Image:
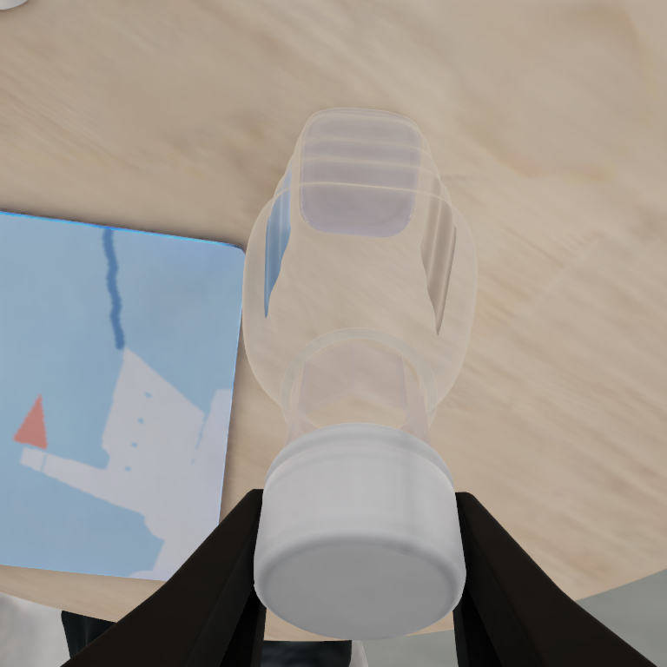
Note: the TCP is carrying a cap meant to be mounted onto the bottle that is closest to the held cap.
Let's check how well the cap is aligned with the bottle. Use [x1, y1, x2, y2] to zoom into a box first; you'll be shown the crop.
[110, 287, 490, 667]
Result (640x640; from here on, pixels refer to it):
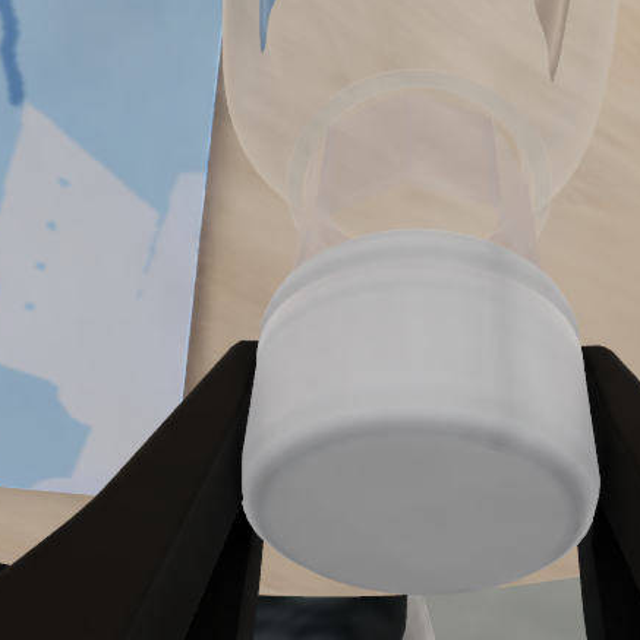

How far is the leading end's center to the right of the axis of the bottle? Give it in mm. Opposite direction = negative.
0.5

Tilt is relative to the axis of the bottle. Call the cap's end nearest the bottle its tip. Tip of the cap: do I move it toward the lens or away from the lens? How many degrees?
Away from the lens, 11°

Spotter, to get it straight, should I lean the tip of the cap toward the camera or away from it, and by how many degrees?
Away from the camera, 11°

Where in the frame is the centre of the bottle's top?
(414, 275)

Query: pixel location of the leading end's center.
(419, 322)

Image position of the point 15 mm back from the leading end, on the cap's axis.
(417, 452)

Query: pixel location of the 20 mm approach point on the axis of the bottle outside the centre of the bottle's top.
(414, 414)

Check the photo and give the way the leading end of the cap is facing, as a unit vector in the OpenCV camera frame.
[0.04, -0.63, 0.78]

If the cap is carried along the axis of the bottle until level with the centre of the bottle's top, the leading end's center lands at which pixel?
(419, 289)
